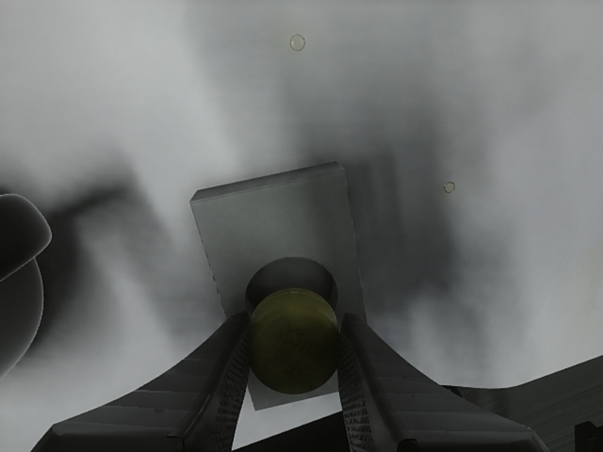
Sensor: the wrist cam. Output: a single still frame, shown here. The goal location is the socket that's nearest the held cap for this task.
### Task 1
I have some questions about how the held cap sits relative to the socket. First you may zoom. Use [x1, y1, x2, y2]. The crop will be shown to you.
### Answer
[210, 220, 430, 440]
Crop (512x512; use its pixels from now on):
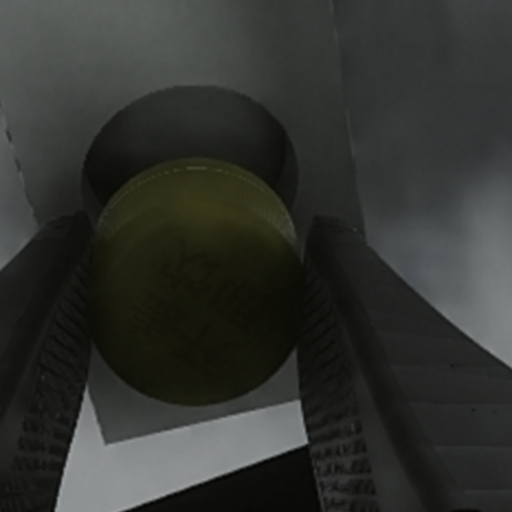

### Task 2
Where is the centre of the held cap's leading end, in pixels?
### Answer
[194, 253]

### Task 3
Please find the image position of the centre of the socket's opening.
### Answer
[191, 184]

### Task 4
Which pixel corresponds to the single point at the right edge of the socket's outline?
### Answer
[298, 167]

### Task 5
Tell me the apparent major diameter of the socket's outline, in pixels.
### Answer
218

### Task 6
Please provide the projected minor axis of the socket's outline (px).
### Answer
188

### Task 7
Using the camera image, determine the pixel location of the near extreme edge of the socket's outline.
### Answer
[176, 86]

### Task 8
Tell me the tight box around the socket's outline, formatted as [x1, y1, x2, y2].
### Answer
[80, 84, 297, 275]

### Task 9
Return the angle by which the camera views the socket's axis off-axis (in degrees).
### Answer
32

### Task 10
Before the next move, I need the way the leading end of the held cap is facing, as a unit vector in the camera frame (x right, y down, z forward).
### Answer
[-0.04, -0.18, 0.98]

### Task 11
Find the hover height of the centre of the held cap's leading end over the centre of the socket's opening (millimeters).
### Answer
7

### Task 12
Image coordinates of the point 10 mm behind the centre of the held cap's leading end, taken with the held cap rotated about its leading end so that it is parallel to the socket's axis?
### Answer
[200, 296]

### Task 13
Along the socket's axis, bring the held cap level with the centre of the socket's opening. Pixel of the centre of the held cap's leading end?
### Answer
[191, 228]

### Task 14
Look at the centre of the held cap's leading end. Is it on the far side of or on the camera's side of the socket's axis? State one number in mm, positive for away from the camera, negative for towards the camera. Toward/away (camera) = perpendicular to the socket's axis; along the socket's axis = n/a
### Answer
8

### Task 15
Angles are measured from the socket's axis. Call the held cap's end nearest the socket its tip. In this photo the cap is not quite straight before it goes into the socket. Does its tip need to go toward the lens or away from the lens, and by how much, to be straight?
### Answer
Toward the lens, 10°

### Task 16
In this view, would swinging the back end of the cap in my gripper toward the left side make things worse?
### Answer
Yes

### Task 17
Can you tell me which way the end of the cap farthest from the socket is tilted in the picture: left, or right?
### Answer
Left
